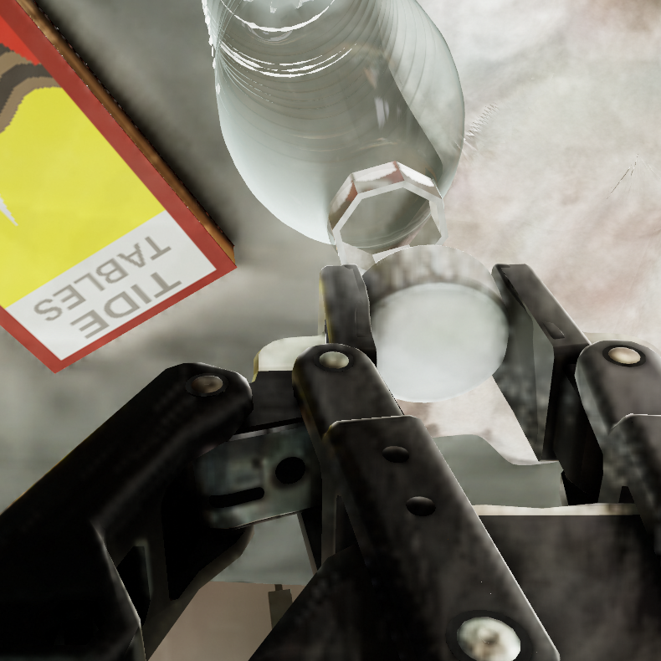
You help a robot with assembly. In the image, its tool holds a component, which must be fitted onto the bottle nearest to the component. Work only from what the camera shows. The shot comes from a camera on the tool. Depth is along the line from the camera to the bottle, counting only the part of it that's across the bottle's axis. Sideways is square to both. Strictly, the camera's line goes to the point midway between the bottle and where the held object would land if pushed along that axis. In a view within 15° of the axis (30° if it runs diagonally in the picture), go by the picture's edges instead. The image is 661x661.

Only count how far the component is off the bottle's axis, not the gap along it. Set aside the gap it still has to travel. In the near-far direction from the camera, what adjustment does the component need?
Move it nearer the camera.
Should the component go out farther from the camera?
No
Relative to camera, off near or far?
Far
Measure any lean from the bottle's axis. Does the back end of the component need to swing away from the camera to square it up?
Yes
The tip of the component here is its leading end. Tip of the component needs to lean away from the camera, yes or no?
No
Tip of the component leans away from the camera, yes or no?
Yes
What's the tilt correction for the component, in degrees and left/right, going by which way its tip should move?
2.9° left
